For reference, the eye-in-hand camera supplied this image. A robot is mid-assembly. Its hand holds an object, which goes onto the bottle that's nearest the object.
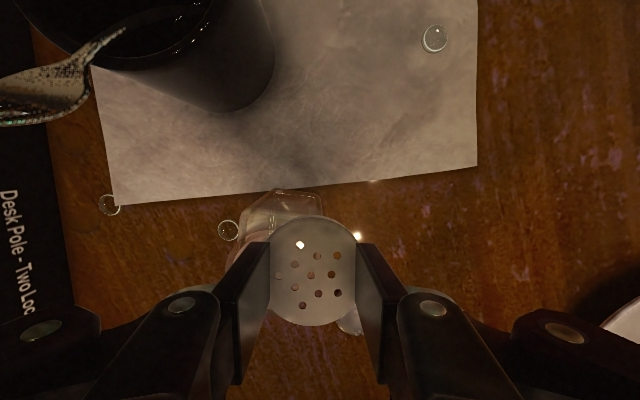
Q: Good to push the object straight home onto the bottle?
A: Not yet. Swing the object's rear end 7° to the far side, pivoting on its leading end. Shift the object 15 mm left and 8 mm to the far side. Then slide it straight on.
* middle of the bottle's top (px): (270,273)
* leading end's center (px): (312,265)
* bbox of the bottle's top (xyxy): [224, 229, 316, 315]
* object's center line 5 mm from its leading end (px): (311,269)
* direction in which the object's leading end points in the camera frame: [-0.02, -0.05, 1.00]
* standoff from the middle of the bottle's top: 3 mm
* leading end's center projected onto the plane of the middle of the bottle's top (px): (312,262)
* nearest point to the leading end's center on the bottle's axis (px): (269,277)
